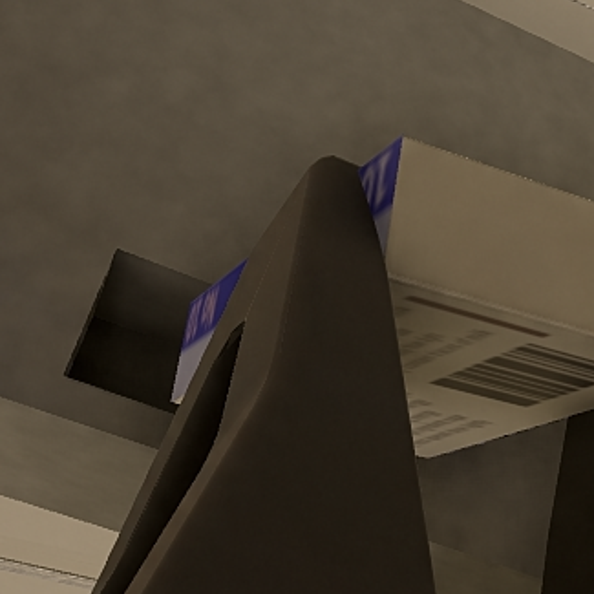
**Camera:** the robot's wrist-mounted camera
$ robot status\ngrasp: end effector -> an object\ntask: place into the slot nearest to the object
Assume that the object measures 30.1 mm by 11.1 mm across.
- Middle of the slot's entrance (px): [247, 366]
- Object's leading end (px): [314, 384]
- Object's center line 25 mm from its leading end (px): [412, 336]
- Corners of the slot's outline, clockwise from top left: [116, 248], [410, 359], [377, 484], [62, 375]
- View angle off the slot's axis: 26°
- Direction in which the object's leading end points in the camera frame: [-0.52, 0.23, 0.82]
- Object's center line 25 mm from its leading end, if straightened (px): [389, 287]
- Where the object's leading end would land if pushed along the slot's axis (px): [305, 395]
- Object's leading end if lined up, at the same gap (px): [255, 354]
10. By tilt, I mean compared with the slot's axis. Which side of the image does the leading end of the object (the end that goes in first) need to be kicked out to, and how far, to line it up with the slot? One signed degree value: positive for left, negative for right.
-6°
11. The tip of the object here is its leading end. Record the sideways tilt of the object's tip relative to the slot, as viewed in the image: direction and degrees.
Left, 6°
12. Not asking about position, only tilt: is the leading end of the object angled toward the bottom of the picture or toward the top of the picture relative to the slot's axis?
Up
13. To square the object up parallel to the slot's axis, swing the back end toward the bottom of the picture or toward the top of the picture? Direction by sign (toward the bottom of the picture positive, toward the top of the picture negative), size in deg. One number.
-10
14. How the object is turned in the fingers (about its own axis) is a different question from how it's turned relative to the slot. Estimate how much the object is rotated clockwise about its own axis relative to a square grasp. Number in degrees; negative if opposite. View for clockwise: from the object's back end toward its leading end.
-4
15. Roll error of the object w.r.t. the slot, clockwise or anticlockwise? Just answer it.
Anticlockwise
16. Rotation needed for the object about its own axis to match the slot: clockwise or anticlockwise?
Clockwise
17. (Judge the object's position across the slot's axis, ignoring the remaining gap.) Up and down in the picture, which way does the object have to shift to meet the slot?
Up
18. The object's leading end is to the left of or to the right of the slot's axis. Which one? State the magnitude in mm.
Right, 7 mm
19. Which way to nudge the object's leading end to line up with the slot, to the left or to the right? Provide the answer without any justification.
Left
